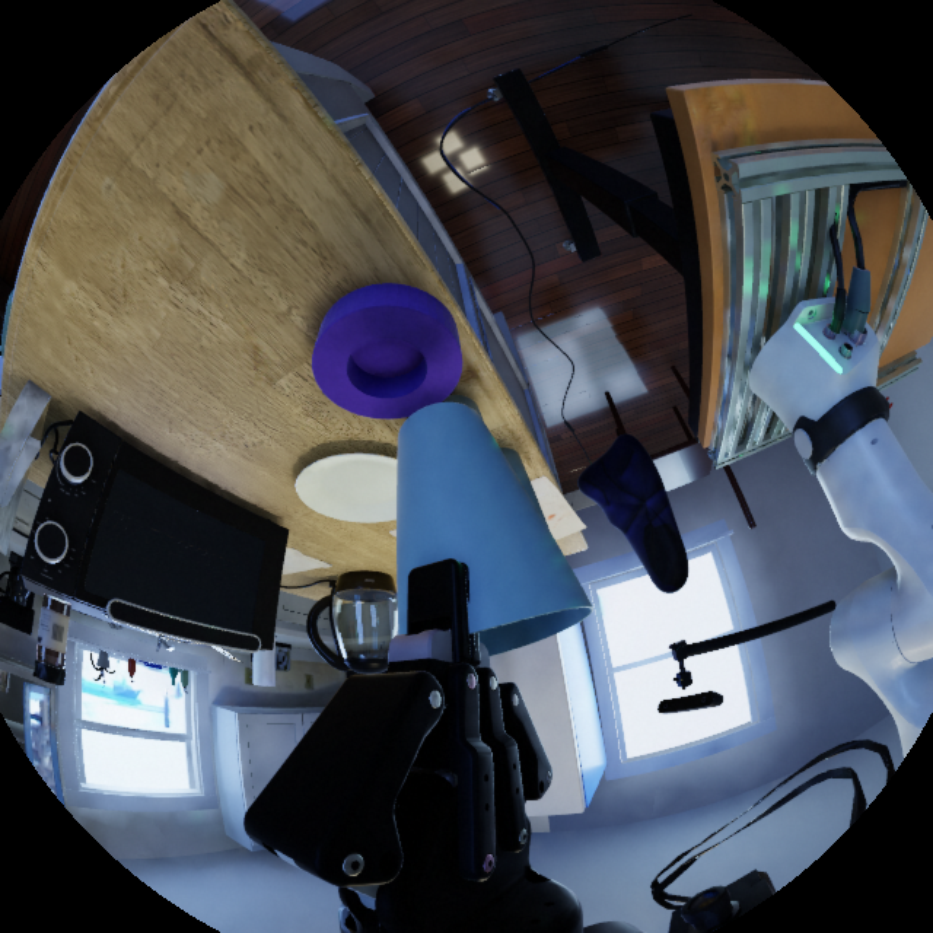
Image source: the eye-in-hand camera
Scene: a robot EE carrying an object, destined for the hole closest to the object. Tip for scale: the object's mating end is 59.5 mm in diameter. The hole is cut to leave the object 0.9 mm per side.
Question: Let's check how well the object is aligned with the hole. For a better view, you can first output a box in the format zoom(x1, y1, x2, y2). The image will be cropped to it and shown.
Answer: zoom(230, 220, 710, 700)
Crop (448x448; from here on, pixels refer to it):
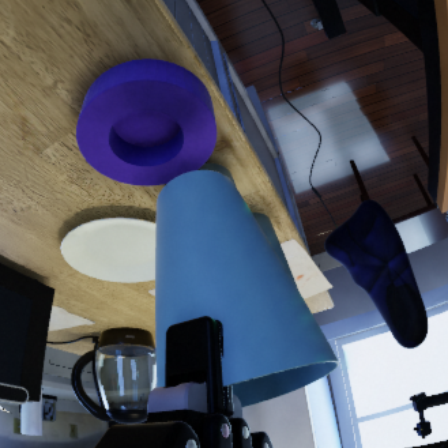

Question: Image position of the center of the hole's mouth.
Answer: [146, 140]

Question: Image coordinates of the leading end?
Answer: [196, 198]

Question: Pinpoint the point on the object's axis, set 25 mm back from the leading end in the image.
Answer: [204, 228]

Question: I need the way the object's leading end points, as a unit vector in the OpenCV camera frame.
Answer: [-0.24, -0.77, 0.59]

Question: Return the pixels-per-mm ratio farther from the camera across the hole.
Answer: 0.9

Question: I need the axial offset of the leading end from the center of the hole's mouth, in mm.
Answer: 70.1

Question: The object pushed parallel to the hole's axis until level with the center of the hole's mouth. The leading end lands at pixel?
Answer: [190, 129]

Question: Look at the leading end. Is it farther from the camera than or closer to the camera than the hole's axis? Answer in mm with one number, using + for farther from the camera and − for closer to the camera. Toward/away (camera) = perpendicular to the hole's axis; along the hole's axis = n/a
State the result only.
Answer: -10.9

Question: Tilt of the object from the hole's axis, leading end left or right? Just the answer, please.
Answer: Left

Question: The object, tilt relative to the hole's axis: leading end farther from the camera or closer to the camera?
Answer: Farther

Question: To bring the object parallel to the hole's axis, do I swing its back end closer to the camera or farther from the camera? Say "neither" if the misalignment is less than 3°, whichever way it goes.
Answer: Farther
